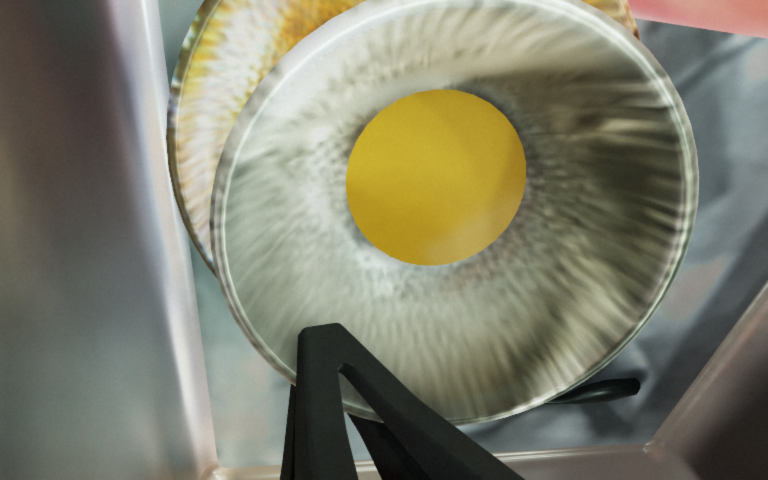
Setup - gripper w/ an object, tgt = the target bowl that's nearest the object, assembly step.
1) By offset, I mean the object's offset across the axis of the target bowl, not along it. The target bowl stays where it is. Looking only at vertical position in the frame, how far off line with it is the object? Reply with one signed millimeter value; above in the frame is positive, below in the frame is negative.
-2.4 mm
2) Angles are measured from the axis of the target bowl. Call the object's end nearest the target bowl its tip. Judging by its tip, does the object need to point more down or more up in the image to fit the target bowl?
up
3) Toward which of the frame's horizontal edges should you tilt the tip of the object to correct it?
Toward the top edge
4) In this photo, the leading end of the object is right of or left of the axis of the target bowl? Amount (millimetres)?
Right, 0.3 mm
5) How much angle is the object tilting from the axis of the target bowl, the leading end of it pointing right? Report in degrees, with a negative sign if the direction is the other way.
6
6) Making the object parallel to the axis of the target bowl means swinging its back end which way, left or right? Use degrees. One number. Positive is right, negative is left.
6
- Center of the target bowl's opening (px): (422, 188)
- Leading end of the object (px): (426, 198)
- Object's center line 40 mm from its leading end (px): (446, 246)
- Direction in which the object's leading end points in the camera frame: [-0.03, -0.42, 0.91]
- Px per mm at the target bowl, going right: 2.6
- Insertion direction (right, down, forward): [-0.14, -0.48, 0.87]
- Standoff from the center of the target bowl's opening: 4.8 mm
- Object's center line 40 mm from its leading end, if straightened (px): (461, 255)
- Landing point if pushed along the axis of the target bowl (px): (423, 194)
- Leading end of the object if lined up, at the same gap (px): (425, 192)
